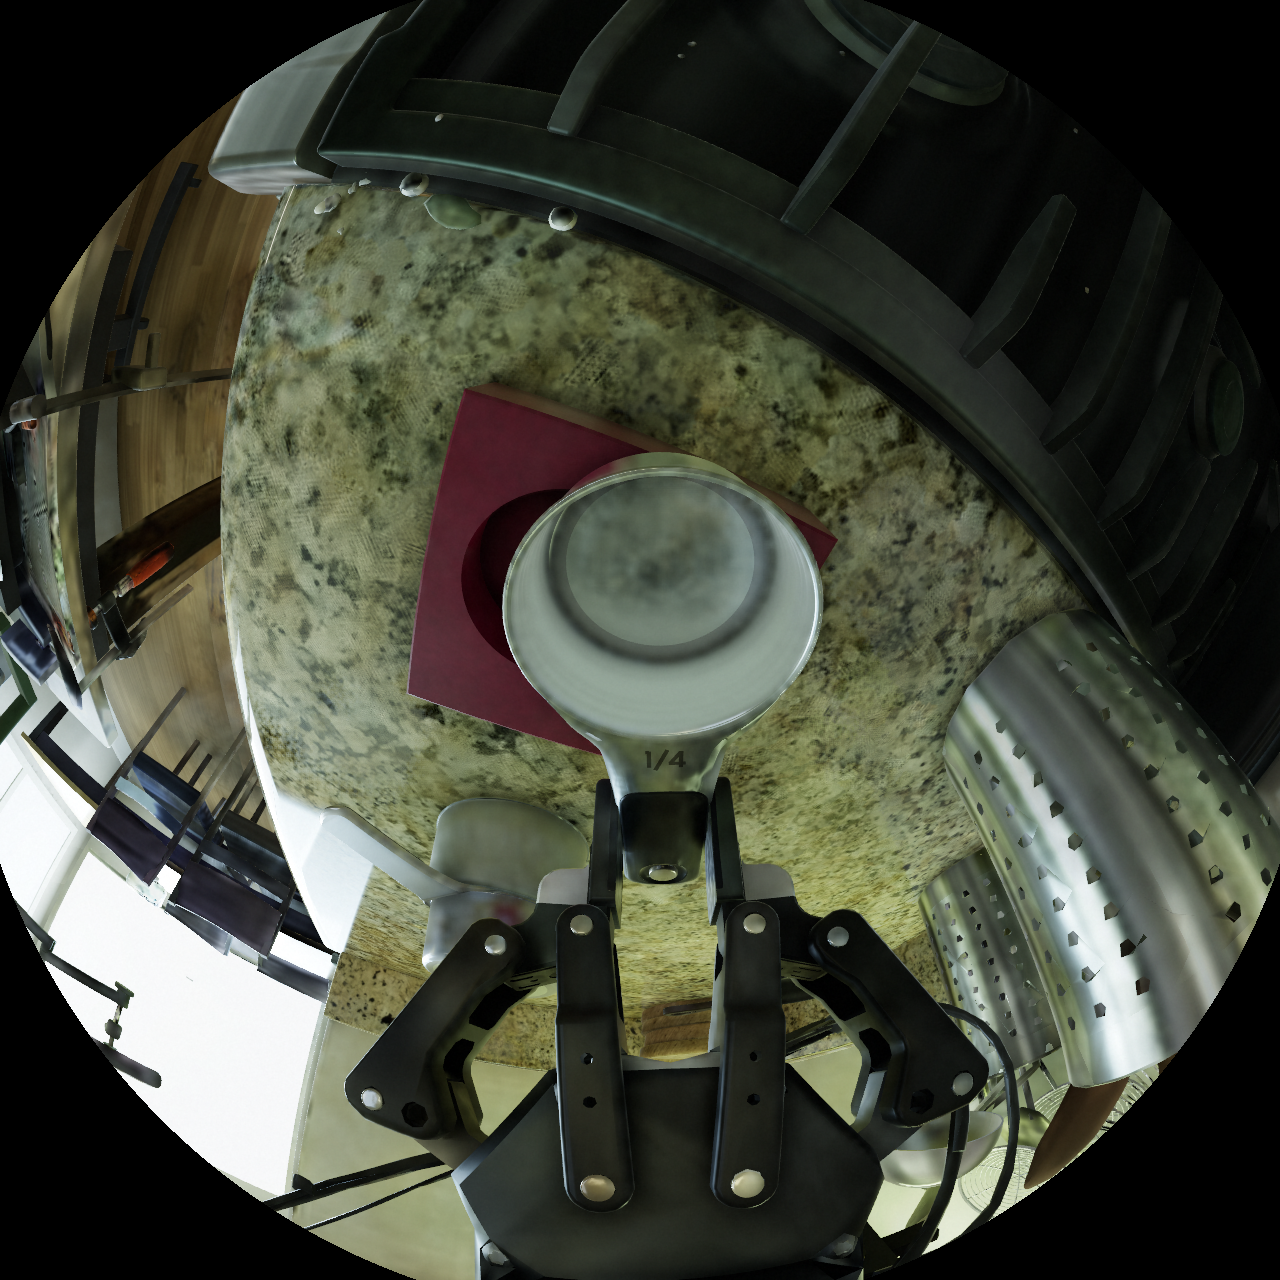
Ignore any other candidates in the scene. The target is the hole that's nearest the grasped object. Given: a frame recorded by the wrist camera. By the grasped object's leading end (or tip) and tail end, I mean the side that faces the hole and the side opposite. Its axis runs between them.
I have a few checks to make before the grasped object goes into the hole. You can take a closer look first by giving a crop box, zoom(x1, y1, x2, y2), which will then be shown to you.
zoom(320, 210, 940, 830)
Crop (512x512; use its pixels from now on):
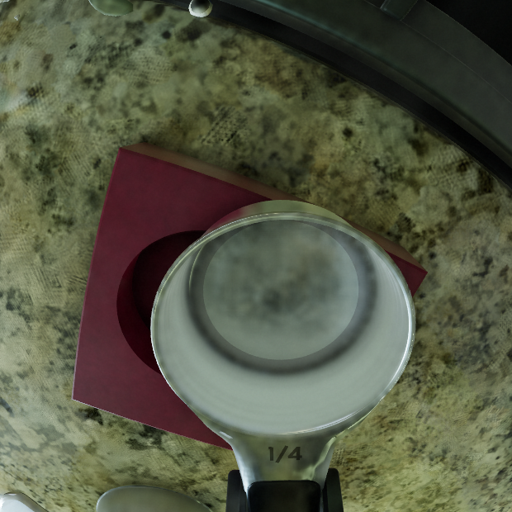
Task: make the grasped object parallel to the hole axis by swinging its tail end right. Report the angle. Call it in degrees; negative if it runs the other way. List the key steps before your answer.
Leading end at x=281, y=294
20 mm back along its center line: x=283, y=333
If it were straight, that would be at x=284, y=331
The difference has a component of 1.1 px left
At about 4.3 px/mm, that's 1.1 / 4.3 = 0.3 mm
Its tail end leans asin(0.3 / 20) = 1° that way, so its leading end points right
Answer: 1
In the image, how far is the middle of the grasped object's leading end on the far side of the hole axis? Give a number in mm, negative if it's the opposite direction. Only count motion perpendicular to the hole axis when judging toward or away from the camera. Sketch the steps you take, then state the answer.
Leading end at x=281, y=294, hole at x=201, y=317
Gap along the axis ≈ 11.6 mm
Pushed straight in, it lands at x=279, y=278
Its miss has a component of 47.4 px towards the camera
Scale that way ≈ 2.9 px/mm
Offset = 47.4 / 2.9 = 16.3 mm
Answer: -16.3
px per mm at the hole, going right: 3.1
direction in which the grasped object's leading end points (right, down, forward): [0.01, -0.58, 0.82]
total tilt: 1°
